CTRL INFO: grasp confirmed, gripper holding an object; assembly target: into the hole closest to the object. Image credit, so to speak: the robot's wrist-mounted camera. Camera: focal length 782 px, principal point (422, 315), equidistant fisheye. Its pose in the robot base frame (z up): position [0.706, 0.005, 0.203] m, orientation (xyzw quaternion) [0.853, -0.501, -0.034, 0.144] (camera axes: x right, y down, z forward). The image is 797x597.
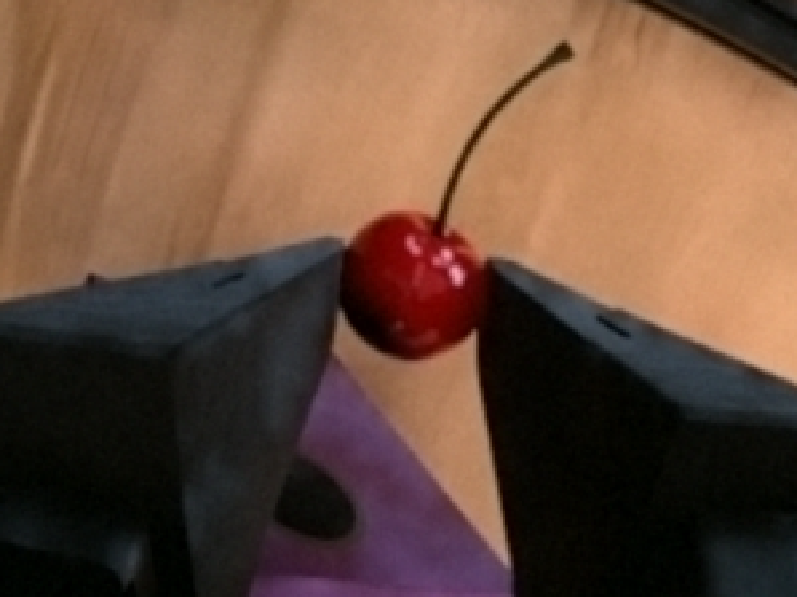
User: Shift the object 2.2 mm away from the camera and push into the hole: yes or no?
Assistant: No. Swing the object's rear end 8.8° away from the camera, pivoting on its leading end. Then make that move, and guide it straight in.

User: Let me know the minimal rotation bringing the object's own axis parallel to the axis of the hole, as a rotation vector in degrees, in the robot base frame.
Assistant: [0, 9, -2]

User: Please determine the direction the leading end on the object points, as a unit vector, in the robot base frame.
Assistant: [-0.99, -0.04, -0.15]

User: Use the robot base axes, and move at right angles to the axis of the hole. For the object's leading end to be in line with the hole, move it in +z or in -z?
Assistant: -z

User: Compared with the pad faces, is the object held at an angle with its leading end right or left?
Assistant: left
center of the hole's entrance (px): (295, 490)
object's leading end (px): (381, 340)
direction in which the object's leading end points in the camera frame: [-0.47, 0.81, 0.35]
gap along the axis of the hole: 31.7 mm
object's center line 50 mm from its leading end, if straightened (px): (542, 63)
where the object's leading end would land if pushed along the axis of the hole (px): (292, 495)
